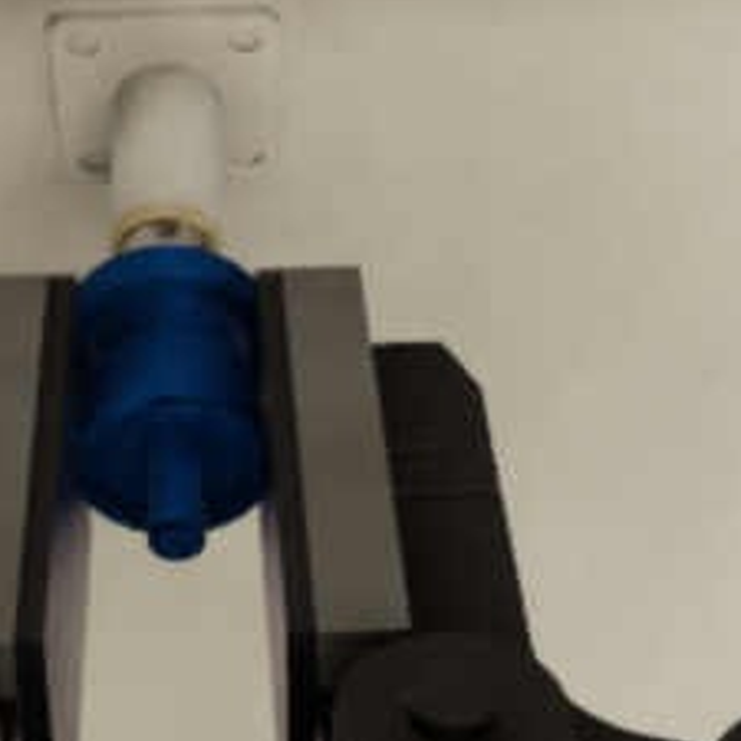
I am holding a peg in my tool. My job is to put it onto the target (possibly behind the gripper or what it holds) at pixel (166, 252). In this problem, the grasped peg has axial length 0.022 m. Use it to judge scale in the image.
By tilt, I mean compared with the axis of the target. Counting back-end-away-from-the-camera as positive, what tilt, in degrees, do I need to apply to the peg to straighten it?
9.2 degrees
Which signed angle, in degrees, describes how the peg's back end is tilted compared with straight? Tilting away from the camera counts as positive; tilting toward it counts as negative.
-9.2°
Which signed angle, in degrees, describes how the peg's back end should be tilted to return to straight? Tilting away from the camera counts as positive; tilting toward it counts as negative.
+9.2°
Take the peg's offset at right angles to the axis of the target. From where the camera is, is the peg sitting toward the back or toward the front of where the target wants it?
front
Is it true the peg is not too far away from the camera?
Yes
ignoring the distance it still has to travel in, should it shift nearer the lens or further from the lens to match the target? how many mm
further from the lens, 5 mm
